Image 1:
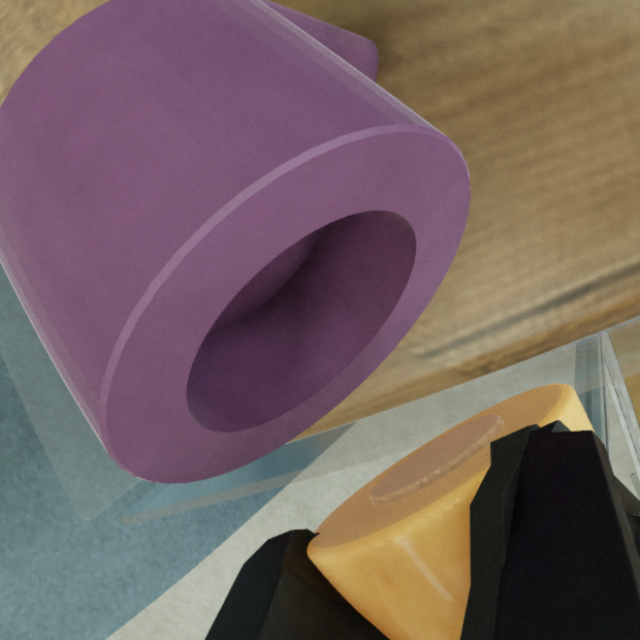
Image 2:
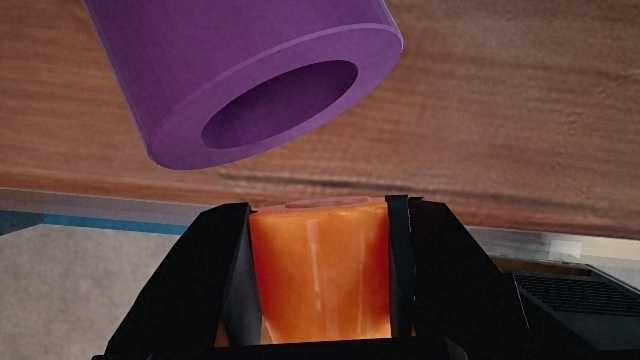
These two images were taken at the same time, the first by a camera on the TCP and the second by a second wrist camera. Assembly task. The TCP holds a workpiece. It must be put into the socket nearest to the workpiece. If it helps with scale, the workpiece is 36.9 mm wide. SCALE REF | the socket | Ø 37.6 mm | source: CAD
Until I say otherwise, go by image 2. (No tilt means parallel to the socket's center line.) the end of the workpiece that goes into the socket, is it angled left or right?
right
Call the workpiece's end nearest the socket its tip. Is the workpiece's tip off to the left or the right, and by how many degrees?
The right, 21°
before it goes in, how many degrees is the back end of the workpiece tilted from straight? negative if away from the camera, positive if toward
-11°
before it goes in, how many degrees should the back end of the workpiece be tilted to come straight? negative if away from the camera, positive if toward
+11°
